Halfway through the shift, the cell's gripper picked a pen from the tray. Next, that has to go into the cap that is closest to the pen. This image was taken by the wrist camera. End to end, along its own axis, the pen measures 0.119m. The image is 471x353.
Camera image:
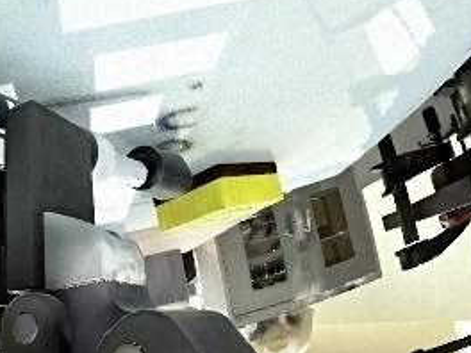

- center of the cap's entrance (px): (142, 167)
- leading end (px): (135, 174)
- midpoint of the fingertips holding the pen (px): (11, 137)
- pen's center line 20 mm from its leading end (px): (105, 165)
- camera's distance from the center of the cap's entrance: 16.5 cm
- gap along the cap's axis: 3 mm
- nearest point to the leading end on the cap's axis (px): (138, 166)
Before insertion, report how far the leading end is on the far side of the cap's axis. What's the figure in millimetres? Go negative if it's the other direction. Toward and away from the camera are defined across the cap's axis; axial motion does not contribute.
0
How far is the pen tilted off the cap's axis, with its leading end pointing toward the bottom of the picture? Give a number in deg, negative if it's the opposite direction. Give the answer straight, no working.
0
